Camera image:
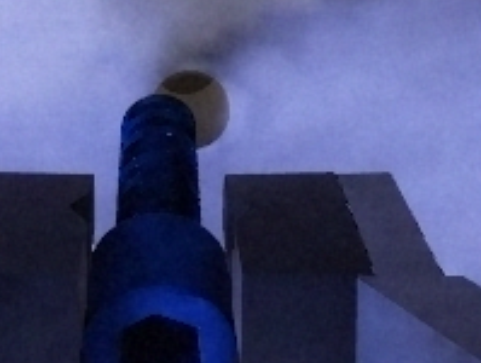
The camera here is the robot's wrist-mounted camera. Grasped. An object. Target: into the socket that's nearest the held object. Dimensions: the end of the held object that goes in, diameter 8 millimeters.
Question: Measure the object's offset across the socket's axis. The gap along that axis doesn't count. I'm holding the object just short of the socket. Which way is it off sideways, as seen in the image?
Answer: Left.
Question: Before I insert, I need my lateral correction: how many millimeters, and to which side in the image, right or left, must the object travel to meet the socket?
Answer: 3.6 mm, right
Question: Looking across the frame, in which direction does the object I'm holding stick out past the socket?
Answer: To the left.
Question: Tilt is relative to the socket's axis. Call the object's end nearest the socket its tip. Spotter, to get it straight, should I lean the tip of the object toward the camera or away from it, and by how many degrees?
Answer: Away from the camera, 10°
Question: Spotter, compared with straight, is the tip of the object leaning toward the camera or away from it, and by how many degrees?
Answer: Toward the camera, 10°
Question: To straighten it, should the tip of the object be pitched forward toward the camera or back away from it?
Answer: The tip should be pitched back away from the camera.
